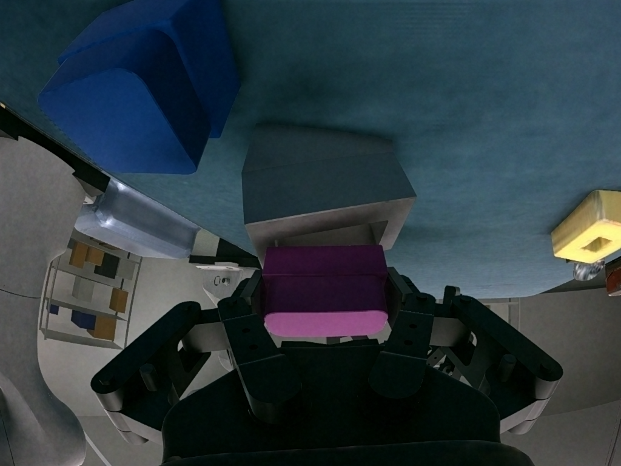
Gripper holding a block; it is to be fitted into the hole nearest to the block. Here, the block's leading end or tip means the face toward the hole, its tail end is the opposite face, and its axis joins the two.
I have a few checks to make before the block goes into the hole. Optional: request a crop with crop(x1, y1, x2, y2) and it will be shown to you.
crop(190, 130, 470, 410)
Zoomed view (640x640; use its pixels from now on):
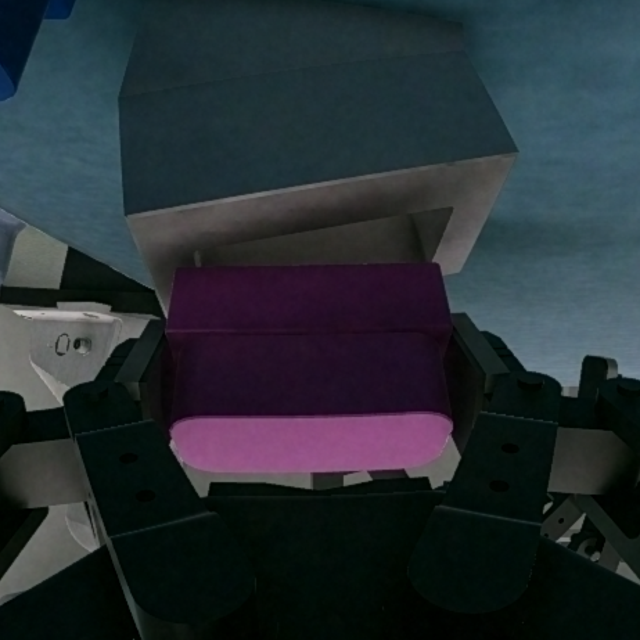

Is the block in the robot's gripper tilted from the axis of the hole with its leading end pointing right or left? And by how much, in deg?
9° right

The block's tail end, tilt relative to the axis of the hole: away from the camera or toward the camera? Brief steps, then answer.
If it were straight, the block would be seen about 66° from end-on
It's seen about 51° from end-on
Its tail end leans 66 - 51 = 15° toward the camera, so its leading end points away from the camera
Final answer: Toward

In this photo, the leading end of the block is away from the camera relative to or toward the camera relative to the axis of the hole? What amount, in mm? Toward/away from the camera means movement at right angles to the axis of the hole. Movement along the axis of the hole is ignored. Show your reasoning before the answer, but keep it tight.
Leading end at (307, 305), hole at (324, 261)
Gap along the axis ≈ 10.4 mm
Pushed straight in, it lands at (298, 269)
Its miss has a component of 1.9 px away from the camera
Scale that way ≈ 1.78 px/mm
Offset = 1.9 / 1.78 = 1.1 mm
Final answer: 1.1 mm away
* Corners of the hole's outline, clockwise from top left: (192, 251), (455, 205), (428, 268), (207, 309)
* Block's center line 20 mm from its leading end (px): (309, 373)
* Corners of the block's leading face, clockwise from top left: (173, 265), (440, 260), (422, 338), (191, 342)
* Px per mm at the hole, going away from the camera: 1.8
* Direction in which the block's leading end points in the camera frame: [0.01, -0.71, 0.71]
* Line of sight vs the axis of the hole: 63°
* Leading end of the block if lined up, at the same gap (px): (334, 297)
